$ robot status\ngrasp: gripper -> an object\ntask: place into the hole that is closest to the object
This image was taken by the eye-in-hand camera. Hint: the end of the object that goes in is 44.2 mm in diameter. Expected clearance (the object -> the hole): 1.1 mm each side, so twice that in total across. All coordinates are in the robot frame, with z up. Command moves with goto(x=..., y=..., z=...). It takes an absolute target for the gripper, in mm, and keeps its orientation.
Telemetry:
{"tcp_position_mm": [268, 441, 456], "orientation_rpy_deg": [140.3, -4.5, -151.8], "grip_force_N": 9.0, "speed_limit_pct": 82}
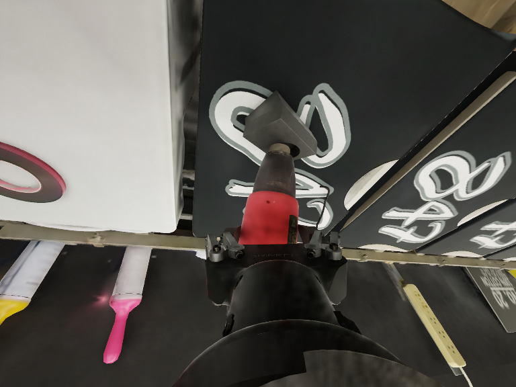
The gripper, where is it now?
[268, 441, 456]
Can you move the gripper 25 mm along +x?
goto(x=293, y=441, z=456)
